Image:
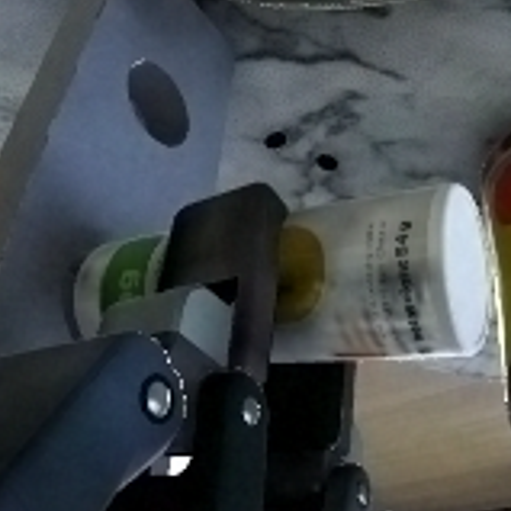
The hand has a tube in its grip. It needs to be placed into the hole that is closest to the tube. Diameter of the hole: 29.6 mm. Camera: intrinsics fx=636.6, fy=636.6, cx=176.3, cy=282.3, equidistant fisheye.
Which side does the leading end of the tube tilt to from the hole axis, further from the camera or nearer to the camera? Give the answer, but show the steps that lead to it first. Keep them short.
If it were straight, the tube would be seen about 49° from end-on
It's seen about 43° from end-on
Its back end leans 49 - 43 = 6° nearer to the camera, so its leading end points further from the camera
=> Further

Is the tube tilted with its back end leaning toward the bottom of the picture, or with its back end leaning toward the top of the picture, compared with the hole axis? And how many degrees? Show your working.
Leading end at [120, 302]
50 mm back along its center line: [304, 284]
If it were straight, that would be at [309, 249]
The difference has a component of 32.7 px toward the bottom of the picture
At about 5.29 px/mm, that's 32.7 / 5.29 = 6.2 mm
Its back end leans asin(6.2 / 50) = 7° that way, so its leading end points toward the top of the picture
=> 7° down
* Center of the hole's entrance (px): [107, 307]
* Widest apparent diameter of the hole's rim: 121 px
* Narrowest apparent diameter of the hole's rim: 82 px
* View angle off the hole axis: 47°
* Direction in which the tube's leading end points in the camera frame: [-0.74, 0.08, 0.67]
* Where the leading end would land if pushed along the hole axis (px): [102, 307]
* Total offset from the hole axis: 1.6 mm
